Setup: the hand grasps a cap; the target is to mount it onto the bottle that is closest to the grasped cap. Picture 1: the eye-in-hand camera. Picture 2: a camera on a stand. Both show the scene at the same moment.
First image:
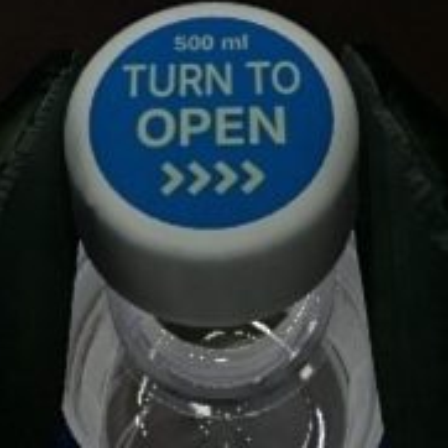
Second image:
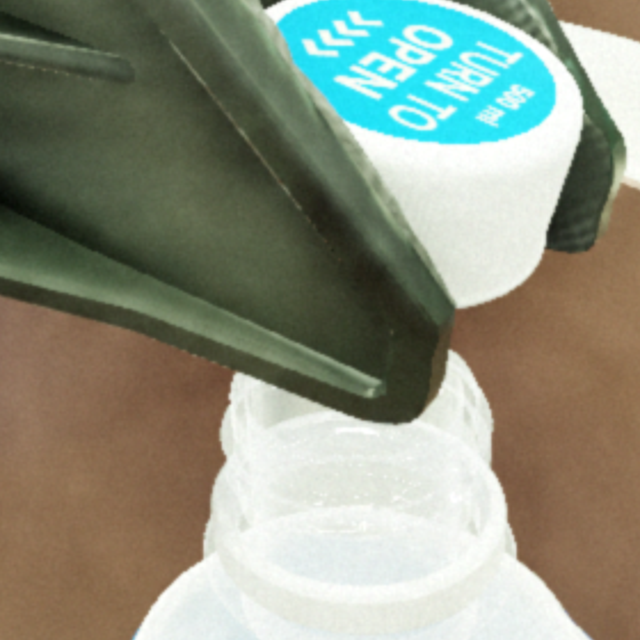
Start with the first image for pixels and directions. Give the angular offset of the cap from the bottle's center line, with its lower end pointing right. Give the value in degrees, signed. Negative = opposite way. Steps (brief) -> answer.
Lower end at (215, 189)
10 mm back along its center line: (212, 141)
If it were straight, that would be at (213, 162)
The difference has a component of 1.5 px left
At about 9.68 px/mm, that's 1.5 / 9.68 = 0.2 mm
Its top leans asin(0.2 / 10) = 1° that way, so its lower end points right
=> +1
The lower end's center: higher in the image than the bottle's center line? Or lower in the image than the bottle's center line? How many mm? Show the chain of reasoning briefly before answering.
Lower end at (215, 189), bottle at (220, 255)
Gap along the axis ≈ 21.8 mm
Pushed straight on, it lands at (218, 237)
Its miss has a component of 18.3 px up in the image
Scale that way ≈ 8.23 px/mm
Offset = 18.3 / 8.23 = 2.2 mm
=> Higher, 2.2 mm
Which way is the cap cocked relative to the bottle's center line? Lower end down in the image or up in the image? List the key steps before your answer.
Lower end at (215, 189)
10 mm back along its center line: (212, 141)
If it were straight, that would be at (213, 162)
The difference has a component of 22.2 px up in the image
At about 9.52 px/mm, that's 22.2 / 9.52 = 2.3 mm
Its top leans asin(2.3 / 10) = 13° that way, so its lower end points down in the image
=> Down
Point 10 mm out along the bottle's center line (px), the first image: (218, 236)
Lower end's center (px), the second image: (372, 202)
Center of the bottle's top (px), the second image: (352, 386)
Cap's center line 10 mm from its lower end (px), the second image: (397, 111)
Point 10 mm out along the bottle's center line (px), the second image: (351, 303)
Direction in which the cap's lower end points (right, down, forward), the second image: [-0.07, 0.79, 0.61]
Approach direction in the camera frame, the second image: [0.11, 0.86, 0.49]
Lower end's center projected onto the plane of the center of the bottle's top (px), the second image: (372, 392)
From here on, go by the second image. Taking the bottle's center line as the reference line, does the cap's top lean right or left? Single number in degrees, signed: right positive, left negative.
+12
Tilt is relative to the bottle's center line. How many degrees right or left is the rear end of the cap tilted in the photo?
12° right.
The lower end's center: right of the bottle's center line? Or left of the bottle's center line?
Right
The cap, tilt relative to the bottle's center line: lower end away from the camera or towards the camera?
Away
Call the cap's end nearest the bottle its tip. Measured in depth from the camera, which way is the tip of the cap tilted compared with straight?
Away from the camera
